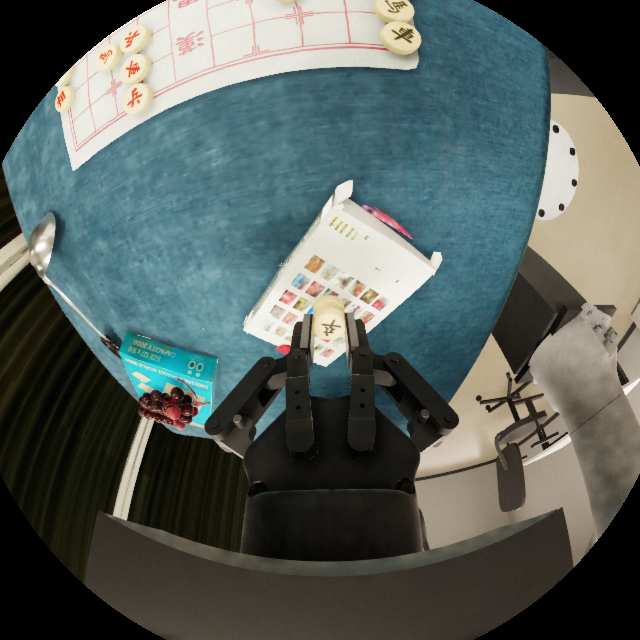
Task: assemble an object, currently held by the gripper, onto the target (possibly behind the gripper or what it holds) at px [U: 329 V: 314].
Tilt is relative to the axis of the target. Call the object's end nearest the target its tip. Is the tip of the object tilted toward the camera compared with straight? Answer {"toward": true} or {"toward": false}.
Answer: {"toward": false}
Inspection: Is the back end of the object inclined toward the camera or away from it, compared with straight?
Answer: The back end is inclined 5.3° toward the camera.
